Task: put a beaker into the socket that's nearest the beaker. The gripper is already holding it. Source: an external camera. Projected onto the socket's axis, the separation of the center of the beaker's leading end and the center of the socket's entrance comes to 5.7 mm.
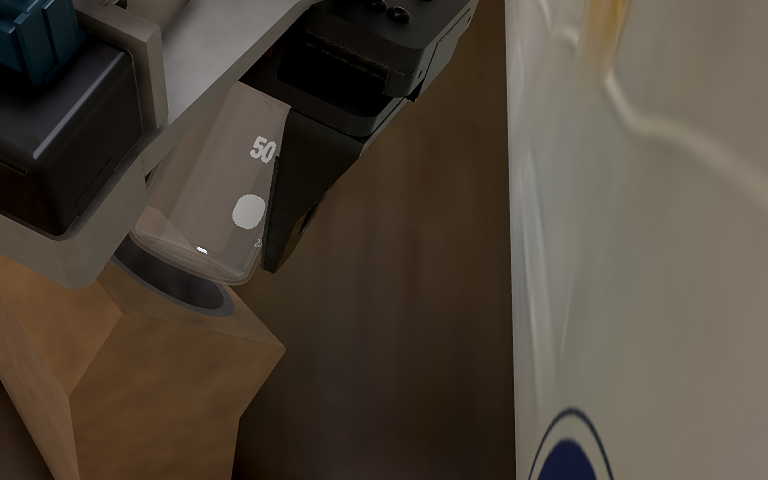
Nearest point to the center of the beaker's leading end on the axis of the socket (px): (175,254)
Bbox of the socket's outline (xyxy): [105, 230, 223, 309]

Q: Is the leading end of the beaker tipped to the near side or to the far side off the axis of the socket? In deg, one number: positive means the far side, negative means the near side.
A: -7

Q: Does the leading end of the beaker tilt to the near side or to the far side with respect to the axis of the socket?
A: Near side
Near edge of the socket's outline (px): (153,286)
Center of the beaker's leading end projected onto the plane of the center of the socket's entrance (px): (175,276)

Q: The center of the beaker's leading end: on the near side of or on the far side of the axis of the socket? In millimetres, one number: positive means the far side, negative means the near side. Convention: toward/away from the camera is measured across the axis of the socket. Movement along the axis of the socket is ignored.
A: -1
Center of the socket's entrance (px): (166,268)

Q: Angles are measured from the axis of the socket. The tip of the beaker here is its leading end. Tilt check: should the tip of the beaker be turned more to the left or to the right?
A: left

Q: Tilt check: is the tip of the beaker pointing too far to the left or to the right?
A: right
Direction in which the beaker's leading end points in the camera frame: [-0.43, 0.90, 0.05]
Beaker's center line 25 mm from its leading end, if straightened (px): (228,196)
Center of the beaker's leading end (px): (185,261)
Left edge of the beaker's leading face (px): (127,236)
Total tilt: 11°
